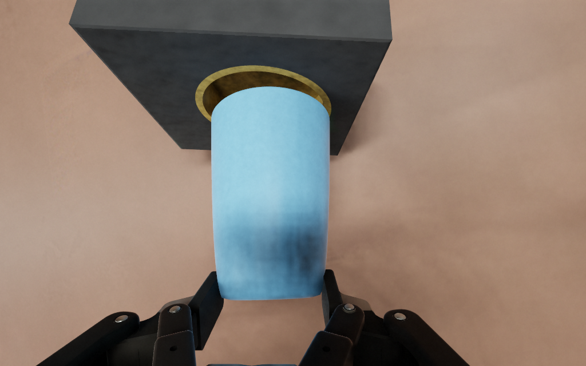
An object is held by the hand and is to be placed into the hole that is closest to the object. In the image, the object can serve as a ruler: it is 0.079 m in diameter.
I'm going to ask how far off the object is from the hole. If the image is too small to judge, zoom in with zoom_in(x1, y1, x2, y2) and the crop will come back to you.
zoom_in(120, 0, 440, 320)
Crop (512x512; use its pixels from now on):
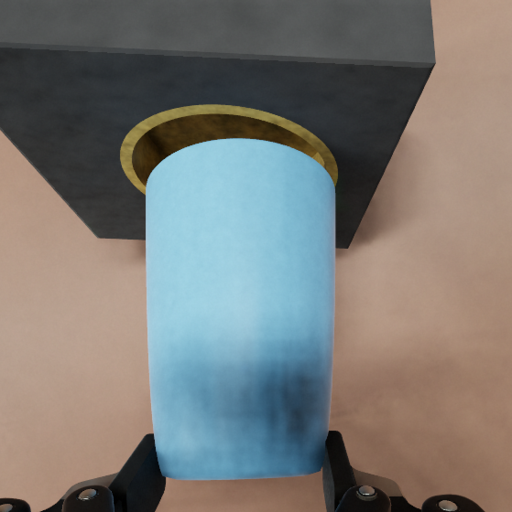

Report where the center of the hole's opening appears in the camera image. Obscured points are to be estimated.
(231, 177)

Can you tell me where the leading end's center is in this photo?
(242, 200)

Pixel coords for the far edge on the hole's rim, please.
(229, 219)

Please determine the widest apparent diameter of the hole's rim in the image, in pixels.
196 px

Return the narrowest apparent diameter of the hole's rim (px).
104 px

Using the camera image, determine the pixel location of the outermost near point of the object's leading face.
(247, 137)

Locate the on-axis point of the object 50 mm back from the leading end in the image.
(242, 310)

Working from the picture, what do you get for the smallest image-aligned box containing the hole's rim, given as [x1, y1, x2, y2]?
[131, 114, 326, 219]

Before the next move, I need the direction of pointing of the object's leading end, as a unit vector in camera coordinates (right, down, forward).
[-0.03, -0.93, 0.36]

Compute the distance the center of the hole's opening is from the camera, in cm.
20.0 cm

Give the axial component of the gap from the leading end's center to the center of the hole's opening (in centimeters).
1.06 cm

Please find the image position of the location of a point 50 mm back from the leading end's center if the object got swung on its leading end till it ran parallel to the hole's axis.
(234, 313)

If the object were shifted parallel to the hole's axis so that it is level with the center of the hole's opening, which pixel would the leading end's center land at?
(243, 178)

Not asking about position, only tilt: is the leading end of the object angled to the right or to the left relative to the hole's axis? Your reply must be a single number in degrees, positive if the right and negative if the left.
-3.2

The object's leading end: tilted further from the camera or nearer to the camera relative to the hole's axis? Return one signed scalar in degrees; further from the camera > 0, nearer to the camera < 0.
4.6

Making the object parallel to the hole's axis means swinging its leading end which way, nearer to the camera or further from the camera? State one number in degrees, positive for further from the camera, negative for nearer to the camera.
-4.6

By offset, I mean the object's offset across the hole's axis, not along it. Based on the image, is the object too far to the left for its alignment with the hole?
No

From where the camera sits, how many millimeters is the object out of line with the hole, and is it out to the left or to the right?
5.3 mm, to the right
